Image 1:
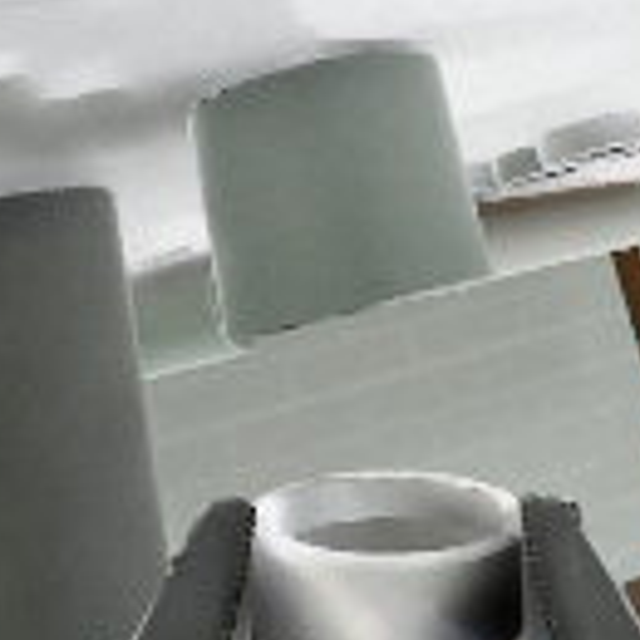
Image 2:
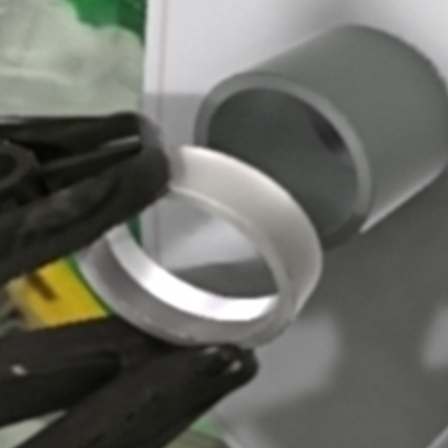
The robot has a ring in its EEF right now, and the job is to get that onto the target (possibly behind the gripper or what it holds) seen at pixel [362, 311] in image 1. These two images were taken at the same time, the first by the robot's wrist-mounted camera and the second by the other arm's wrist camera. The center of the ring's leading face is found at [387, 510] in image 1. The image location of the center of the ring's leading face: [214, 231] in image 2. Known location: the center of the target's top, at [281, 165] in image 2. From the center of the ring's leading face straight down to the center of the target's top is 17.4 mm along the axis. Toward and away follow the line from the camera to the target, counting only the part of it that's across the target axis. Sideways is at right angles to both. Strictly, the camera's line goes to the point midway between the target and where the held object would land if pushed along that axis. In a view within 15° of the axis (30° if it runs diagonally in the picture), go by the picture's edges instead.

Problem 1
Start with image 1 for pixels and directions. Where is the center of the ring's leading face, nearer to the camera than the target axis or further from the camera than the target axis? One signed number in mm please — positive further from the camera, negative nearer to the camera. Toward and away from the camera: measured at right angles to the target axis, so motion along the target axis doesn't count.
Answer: 2.3

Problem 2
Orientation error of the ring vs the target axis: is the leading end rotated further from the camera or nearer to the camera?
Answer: Nearer

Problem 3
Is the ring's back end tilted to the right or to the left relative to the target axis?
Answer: Left

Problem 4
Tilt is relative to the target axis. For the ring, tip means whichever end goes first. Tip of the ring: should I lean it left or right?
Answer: Left.

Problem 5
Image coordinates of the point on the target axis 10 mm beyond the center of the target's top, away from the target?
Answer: [386, 423]

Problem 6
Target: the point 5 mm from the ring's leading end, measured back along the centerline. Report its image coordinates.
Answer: [387, 570]

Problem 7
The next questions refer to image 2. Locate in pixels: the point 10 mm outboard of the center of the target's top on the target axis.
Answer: [233, 194]

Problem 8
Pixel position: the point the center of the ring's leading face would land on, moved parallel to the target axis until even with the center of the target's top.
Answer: [299, 177]

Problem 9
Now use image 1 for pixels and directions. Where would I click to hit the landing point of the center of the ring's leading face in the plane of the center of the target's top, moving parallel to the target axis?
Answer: [346, 314]

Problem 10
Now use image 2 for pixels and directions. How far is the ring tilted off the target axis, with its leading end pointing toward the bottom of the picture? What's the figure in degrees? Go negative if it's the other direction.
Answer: -15

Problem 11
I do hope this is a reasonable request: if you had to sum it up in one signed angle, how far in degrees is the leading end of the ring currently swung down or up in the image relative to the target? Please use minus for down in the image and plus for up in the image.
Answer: +15°
